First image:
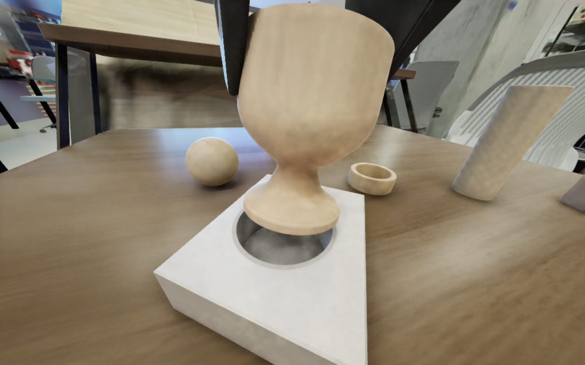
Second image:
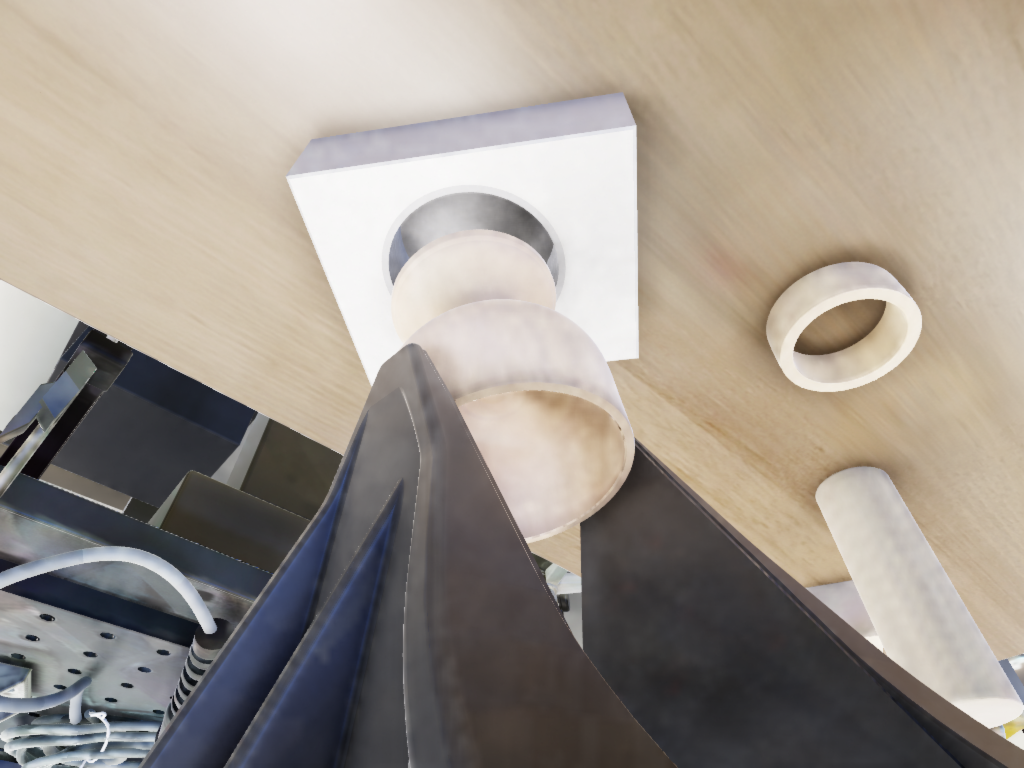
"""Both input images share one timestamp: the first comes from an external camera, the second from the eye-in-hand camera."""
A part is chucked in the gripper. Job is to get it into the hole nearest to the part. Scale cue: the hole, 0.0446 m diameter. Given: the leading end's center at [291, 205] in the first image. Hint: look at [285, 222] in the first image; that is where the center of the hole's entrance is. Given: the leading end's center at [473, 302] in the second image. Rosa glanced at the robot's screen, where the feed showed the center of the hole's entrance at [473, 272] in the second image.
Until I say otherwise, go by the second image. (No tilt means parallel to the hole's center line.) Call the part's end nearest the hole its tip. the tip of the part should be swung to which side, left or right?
right
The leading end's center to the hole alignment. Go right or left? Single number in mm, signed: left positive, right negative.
1
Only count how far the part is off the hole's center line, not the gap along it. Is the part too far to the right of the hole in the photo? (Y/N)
Y
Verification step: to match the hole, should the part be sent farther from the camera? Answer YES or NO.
NO
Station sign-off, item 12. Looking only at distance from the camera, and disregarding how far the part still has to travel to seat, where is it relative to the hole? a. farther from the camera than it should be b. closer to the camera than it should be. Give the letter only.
a
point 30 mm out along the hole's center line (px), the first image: [287, 163]
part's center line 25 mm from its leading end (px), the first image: [300, 149]
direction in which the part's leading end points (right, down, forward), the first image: [-0.14, 0.93, 0.33]
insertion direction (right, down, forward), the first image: [-0.05, 0.87, 0.48]
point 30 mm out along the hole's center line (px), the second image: [466, 342]
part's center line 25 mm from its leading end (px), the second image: [488, 365]
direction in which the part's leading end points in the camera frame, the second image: [-0.17, -0.66, 0.73]
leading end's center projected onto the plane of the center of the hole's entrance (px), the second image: [476, 280]
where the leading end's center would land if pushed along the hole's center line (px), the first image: [290, 223]
